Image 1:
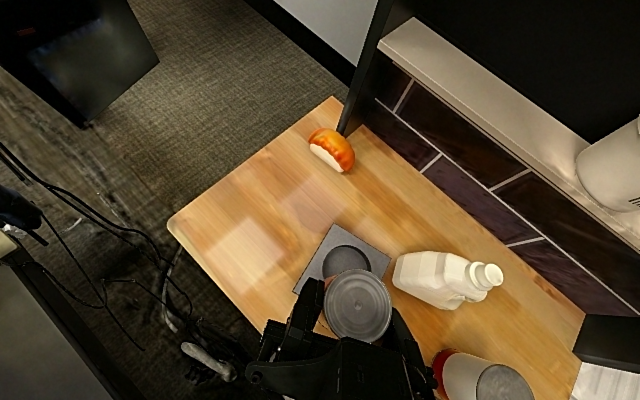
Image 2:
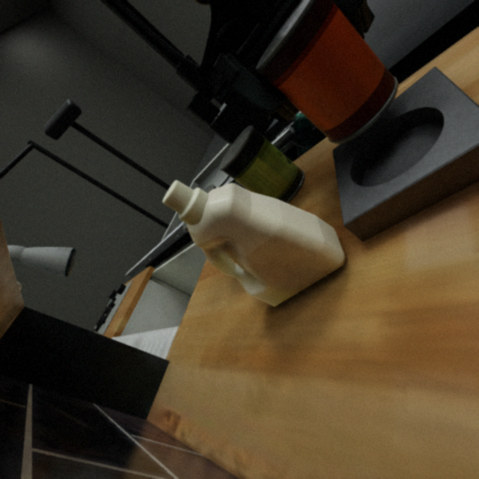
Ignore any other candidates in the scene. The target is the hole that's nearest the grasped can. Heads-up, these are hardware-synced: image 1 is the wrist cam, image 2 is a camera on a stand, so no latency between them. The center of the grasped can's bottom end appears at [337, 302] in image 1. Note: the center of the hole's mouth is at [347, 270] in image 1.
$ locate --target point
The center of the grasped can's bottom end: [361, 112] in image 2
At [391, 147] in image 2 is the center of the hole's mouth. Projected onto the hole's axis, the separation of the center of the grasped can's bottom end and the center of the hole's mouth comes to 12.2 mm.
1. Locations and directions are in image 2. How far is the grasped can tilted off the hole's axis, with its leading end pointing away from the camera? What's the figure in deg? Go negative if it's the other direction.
0

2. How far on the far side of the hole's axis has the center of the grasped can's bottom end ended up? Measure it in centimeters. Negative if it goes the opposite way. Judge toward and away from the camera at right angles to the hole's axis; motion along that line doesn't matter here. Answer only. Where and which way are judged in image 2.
+3.05

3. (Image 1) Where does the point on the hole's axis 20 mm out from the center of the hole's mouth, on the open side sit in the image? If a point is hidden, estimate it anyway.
[352, 267]

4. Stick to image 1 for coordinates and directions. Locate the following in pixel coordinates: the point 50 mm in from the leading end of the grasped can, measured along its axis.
[353, 304]

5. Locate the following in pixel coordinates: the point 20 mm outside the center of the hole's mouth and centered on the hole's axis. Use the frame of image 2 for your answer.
[367, 121]

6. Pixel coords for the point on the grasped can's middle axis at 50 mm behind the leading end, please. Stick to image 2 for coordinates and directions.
[299, 45]

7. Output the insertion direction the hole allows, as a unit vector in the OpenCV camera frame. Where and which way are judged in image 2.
[0.78, 0.51, 0.37]

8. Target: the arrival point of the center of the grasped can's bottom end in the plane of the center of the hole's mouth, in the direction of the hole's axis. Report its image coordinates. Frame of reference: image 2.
[373, 126]

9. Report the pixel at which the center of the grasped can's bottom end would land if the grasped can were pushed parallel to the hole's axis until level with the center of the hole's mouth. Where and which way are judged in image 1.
[334, 302]

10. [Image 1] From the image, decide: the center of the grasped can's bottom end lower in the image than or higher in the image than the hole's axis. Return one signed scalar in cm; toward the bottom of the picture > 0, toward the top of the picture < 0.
+2.79

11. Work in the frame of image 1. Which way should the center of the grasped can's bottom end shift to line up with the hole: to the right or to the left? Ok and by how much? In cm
right, 1.23 cm

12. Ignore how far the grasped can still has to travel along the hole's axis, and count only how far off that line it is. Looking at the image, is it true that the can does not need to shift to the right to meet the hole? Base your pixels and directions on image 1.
No
